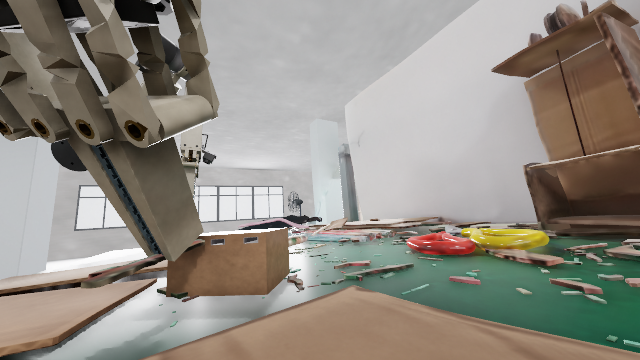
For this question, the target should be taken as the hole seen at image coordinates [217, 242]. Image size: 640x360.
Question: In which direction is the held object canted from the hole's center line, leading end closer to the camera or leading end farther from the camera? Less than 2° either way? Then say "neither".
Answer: closer

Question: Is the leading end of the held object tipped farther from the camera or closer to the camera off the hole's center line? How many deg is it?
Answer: 3.4° closer

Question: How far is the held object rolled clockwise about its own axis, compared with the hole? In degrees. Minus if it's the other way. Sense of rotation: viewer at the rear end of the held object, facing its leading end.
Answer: 9.8

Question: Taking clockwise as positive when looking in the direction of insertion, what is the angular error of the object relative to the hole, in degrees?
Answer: 9.8°

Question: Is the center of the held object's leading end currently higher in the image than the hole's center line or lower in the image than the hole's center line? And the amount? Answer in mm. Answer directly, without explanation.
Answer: 2 mm higher

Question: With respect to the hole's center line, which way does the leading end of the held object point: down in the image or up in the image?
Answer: up

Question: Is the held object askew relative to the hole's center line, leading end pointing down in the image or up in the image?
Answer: up

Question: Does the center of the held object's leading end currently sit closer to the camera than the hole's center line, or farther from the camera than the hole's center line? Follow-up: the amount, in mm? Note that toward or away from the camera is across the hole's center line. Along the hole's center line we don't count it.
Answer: 8 mm farther

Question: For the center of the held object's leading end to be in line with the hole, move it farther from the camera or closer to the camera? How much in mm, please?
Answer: 8 mm closer

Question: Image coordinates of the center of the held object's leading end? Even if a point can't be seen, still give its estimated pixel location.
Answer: (202, 241)

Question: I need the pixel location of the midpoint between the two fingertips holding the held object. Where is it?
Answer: (175, 238)

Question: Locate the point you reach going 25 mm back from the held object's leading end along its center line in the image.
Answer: (166, 254)

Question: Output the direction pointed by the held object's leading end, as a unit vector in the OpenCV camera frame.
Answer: [0.16, 0.02, 0.99]

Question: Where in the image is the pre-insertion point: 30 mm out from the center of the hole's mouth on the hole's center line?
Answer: (179, 249)

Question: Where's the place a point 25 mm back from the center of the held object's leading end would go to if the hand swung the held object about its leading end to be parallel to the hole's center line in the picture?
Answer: (168, 246)

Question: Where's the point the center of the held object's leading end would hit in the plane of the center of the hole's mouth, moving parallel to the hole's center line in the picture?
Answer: (204, 240)

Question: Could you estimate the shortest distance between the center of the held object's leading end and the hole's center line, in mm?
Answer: 9
